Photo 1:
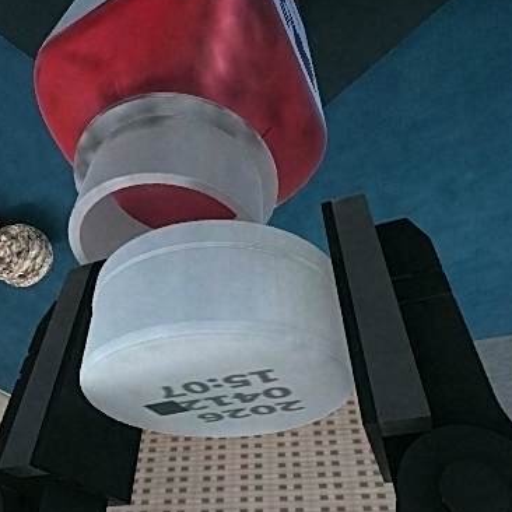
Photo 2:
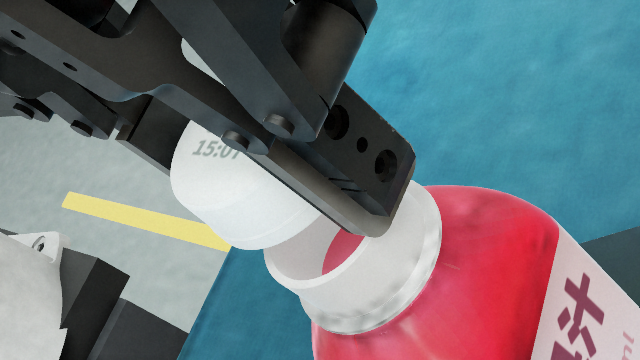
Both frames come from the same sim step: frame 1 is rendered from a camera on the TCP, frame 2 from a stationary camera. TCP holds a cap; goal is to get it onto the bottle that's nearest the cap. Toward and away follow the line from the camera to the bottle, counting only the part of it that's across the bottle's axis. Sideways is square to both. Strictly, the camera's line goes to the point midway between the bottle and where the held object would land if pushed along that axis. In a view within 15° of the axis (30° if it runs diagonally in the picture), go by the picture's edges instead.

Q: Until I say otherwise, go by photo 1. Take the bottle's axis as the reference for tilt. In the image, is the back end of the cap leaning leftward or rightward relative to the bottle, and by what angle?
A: Rightward, 2°
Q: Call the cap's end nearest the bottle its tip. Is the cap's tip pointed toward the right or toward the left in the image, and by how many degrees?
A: Toward the left, 2°
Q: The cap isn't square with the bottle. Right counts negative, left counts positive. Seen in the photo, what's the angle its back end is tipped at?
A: -2°
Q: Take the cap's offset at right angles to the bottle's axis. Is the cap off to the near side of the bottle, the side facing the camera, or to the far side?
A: far
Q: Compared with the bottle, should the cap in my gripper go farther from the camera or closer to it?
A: It should go closer to the camera.
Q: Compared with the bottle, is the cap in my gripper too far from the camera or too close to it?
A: It's too far from the camera.
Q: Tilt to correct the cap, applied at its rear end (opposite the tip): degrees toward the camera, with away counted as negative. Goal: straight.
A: 3°
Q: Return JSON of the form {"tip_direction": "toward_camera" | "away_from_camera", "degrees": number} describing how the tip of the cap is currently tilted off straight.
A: {"tip_direction": "toward_camera", "degrees": 3}
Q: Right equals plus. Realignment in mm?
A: -10 mm
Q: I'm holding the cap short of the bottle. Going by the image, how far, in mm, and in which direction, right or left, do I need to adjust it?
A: 10 mm, left
